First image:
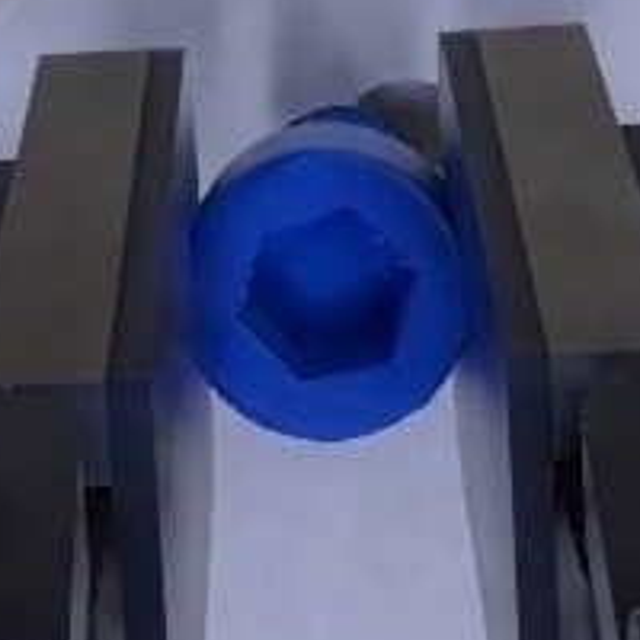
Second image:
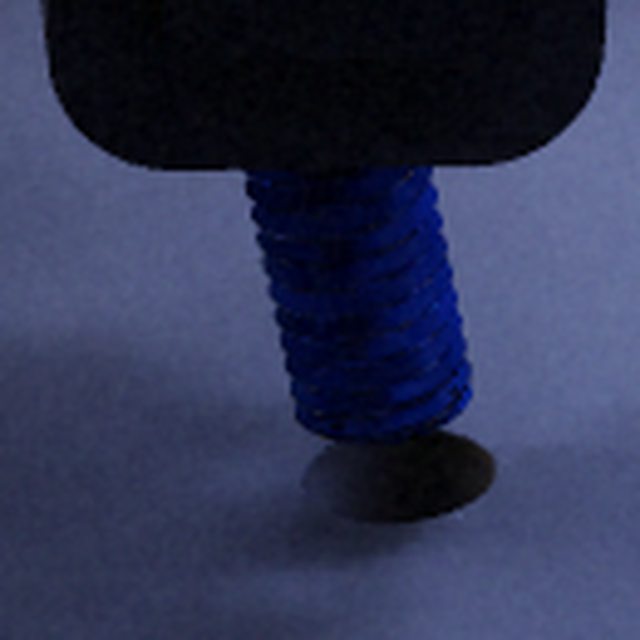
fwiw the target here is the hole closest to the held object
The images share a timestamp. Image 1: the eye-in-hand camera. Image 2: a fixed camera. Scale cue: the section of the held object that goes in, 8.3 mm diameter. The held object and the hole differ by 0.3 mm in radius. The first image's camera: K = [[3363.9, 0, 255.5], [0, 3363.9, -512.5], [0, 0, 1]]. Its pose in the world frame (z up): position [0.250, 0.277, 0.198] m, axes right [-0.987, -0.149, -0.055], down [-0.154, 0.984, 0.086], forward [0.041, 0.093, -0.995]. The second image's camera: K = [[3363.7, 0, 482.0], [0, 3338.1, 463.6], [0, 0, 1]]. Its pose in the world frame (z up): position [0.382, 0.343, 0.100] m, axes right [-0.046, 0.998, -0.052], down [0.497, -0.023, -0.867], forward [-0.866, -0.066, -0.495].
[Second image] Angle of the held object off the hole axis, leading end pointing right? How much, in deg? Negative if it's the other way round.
+6

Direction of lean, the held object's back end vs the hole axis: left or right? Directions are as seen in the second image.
left

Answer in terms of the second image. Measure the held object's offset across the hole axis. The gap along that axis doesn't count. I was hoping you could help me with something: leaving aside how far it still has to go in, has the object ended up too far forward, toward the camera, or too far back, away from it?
forward

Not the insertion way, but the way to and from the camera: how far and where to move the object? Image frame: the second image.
3.6 mm farther from the camera

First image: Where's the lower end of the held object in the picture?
(340, 183)

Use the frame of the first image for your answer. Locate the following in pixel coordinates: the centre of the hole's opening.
(410, 163)

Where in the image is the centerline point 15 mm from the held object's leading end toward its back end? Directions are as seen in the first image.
(331, 240)

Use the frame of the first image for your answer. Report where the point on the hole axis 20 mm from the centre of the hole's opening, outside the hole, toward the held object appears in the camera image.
(407, 282)

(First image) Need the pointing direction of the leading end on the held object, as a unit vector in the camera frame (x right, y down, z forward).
[0.05, 0.03, 1.00]

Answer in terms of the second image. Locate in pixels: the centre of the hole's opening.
(398, 472)

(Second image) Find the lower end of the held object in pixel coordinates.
(386, 406)

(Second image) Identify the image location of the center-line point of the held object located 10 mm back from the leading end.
(346, 213)

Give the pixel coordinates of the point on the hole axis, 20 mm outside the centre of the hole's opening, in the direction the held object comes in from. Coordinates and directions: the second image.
(369, 87)

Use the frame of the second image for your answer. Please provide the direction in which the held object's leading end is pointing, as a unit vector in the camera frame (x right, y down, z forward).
[0.16, 0.85, 0.50]

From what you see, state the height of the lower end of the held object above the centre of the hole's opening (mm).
5.6

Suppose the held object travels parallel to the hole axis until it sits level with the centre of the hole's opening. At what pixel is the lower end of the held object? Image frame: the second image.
(394, 511)

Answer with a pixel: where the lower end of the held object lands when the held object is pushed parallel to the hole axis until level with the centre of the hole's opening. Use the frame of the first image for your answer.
(343, 153)

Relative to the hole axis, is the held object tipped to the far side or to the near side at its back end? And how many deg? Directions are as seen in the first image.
6 degrees to the near side

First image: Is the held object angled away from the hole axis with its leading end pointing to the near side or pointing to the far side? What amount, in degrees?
6 degrees to the far side
